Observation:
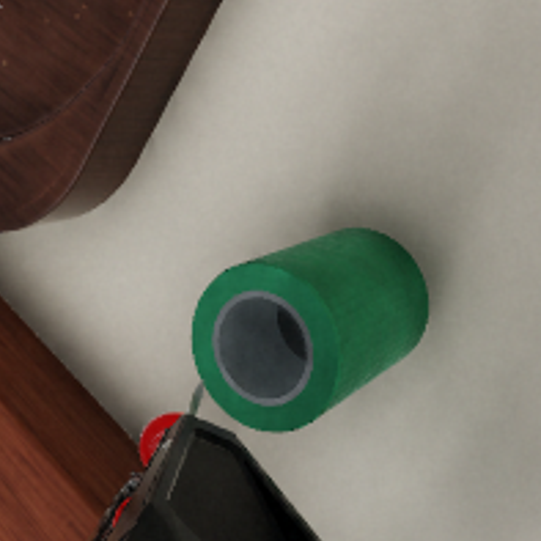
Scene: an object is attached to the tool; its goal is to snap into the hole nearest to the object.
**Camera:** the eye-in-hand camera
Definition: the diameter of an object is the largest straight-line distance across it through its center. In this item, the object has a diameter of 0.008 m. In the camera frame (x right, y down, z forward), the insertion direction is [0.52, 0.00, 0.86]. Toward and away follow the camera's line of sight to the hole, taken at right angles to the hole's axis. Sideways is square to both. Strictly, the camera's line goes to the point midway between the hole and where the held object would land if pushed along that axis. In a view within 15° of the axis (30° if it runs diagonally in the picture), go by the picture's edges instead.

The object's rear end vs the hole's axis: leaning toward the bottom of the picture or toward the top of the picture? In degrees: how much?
24 degrees down
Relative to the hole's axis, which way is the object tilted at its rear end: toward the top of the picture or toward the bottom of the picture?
Down
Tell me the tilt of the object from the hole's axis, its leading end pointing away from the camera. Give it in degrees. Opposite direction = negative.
8
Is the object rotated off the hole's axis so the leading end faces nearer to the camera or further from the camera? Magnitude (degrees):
8 degrees further
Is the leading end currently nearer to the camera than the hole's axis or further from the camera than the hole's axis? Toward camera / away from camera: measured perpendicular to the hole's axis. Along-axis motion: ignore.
Further
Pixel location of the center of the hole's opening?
(261, 347)
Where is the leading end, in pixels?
(203, 378)
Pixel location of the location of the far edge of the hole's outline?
(224, 366)
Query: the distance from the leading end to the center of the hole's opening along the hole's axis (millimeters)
4.0
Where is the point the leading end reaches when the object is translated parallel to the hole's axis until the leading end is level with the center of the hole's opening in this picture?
(222, 369)
